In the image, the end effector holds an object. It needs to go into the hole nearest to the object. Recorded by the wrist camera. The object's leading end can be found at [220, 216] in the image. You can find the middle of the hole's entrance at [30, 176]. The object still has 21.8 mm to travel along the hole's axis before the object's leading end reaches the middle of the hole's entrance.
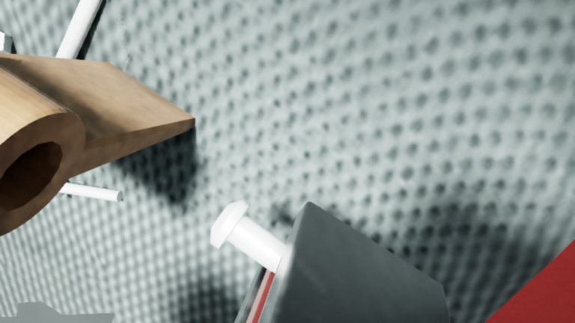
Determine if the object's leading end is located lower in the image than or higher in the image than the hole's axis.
higher
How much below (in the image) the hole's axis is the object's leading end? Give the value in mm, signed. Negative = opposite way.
-9
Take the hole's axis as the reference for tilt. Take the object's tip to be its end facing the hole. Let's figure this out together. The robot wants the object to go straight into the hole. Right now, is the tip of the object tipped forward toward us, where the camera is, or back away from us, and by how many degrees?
Forward toward us, 2 degrees.
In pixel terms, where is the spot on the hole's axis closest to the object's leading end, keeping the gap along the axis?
[175, 271]
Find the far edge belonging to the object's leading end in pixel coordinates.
[220, 218]
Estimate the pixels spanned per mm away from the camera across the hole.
4.1
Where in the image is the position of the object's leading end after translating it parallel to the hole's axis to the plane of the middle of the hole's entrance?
[97, 137]
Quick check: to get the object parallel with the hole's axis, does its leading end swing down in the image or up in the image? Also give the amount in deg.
2° down
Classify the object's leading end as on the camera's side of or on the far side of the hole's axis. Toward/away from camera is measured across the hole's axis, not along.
far side
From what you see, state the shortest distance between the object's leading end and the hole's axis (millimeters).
12
